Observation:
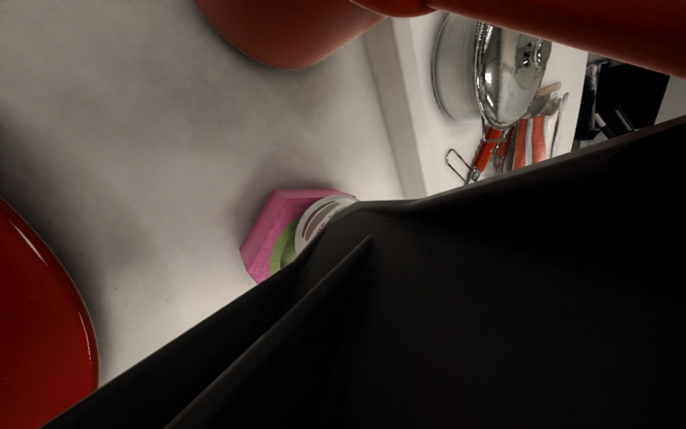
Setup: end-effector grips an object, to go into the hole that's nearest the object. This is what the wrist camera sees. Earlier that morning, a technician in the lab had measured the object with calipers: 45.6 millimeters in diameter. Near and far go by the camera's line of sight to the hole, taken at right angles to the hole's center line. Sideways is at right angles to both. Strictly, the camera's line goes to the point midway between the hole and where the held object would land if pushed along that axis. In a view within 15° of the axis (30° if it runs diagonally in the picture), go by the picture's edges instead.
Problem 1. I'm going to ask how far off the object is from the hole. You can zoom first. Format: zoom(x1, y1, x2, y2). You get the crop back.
zoom(220, 110, 440, 330)
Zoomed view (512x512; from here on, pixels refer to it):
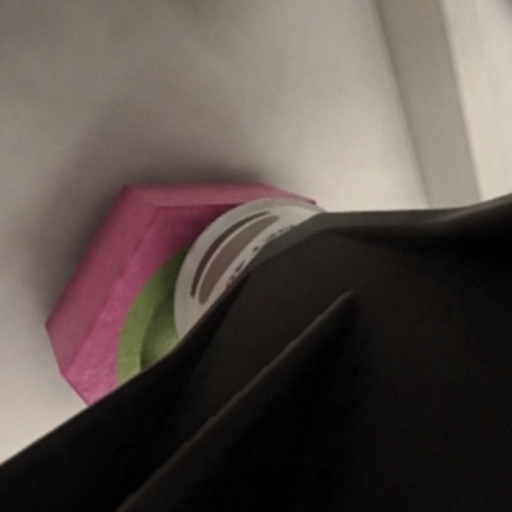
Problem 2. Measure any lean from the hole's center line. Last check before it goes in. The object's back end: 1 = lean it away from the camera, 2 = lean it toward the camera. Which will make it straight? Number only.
1
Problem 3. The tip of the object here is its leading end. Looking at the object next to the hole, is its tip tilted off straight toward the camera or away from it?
Its tip is tilted off away from the camera.
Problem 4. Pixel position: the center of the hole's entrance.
(237, 342)
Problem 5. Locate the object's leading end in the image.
(275, 299)
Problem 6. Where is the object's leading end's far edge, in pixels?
(341, 356)
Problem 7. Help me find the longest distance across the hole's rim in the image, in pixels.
200
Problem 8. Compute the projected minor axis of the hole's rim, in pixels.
157
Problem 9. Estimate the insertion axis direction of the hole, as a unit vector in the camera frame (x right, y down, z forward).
[-0.52, -0.26, 0.82]
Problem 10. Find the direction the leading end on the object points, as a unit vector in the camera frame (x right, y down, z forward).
[-0.35, -0.12, 0.93]
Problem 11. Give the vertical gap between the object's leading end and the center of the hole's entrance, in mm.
9
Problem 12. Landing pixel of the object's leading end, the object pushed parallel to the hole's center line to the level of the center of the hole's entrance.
(258, 286)
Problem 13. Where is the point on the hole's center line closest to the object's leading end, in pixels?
(253, 358)
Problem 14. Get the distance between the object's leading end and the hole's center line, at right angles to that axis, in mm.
14
